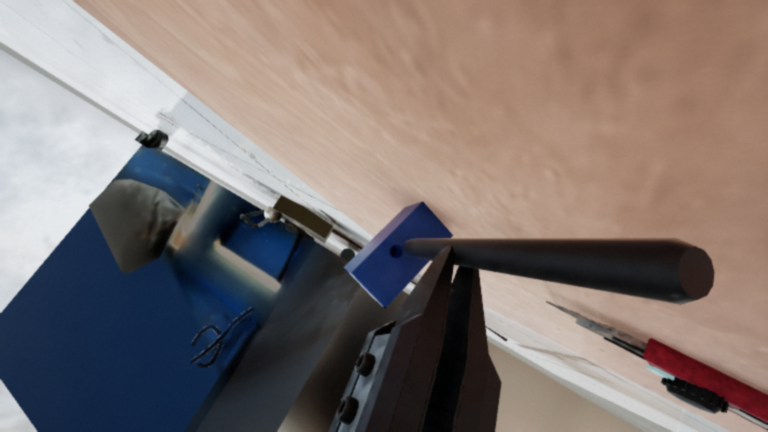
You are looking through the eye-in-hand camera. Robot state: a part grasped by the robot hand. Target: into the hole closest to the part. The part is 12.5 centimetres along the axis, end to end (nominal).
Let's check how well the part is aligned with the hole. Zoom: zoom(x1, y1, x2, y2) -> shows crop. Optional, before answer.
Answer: zoom(350, 190, 450, 290)
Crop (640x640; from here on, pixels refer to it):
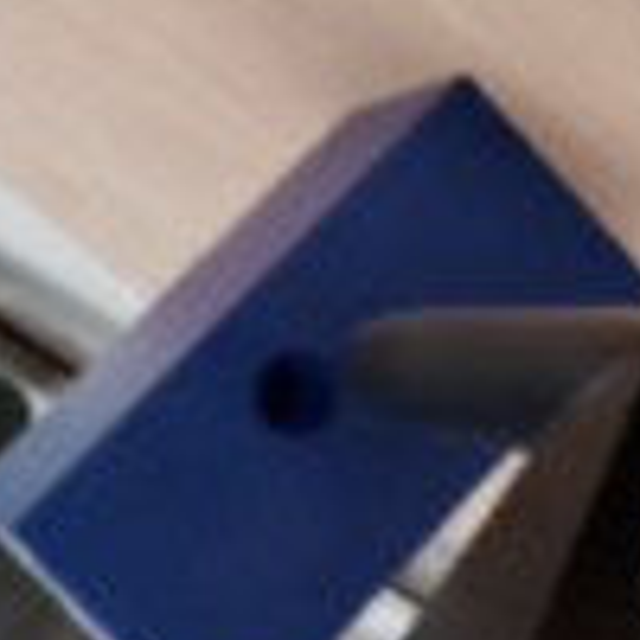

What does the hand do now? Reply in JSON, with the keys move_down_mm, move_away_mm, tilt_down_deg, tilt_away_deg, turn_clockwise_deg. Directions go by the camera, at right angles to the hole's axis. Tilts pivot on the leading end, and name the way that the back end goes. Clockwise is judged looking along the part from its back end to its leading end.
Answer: {"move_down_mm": 2.8, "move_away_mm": -1.2, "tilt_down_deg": 0, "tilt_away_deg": 0, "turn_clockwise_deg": 0}

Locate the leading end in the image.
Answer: [327, 364]

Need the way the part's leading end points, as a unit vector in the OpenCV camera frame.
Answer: [-0.26, 0.07, 0.96]

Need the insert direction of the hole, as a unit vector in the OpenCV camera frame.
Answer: [-0.25, 0.08, 0.96]

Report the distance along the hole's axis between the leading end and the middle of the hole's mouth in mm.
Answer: 4.4 mm

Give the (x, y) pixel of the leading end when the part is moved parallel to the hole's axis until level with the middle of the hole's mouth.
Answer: [312, 363]
